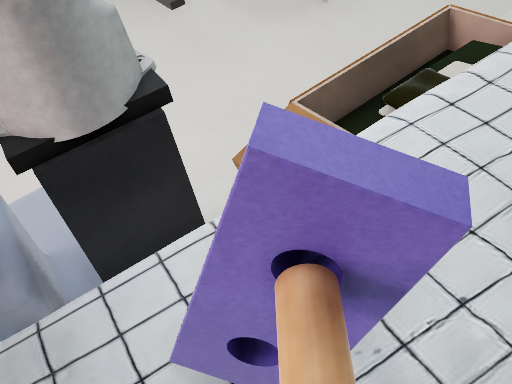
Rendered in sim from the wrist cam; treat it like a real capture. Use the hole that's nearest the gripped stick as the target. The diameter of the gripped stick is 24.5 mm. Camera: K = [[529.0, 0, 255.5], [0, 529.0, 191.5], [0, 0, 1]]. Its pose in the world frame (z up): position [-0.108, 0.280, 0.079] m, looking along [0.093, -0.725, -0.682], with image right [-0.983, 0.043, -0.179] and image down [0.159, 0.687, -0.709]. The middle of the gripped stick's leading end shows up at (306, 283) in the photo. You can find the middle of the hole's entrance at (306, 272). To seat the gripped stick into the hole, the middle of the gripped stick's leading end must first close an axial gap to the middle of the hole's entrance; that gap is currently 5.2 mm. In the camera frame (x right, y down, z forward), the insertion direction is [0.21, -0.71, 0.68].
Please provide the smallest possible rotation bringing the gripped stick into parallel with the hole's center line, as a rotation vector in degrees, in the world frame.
[-4, 1, -14]
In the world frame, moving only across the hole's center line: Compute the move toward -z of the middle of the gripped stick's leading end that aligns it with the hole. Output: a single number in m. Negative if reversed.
0.0001
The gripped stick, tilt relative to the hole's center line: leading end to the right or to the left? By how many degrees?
Left, 13°
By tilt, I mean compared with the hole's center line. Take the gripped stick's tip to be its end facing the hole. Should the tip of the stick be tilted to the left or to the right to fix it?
The tip should be tilted to the right.
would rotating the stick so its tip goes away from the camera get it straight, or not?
no
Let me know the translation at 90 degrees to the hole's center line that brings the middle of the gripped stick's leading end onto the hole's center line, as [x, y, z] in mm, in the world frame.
[0.6, -0.2, -0.1]
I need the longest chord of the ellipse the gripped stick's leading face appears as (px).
63 px
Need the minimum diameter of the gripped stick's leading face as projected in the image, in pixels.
41 px
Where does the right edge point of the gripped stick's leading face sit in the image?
(337, 284)
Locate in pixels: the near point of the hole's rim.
(310, 250)
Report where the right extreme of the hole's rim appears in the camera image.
(343, 280)
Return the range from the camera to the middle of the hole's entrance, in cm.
21.1 cm
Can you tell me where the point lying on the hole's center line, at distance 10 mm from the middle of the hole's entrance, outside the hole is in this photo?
(302, 294)
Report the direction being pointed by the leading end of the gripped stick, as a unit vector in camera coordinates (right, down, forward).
[-0.01, -0.64, 0.77]
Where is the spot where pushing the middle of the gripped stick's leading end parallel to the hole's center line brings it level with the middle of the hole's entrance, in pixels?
(308, 272)
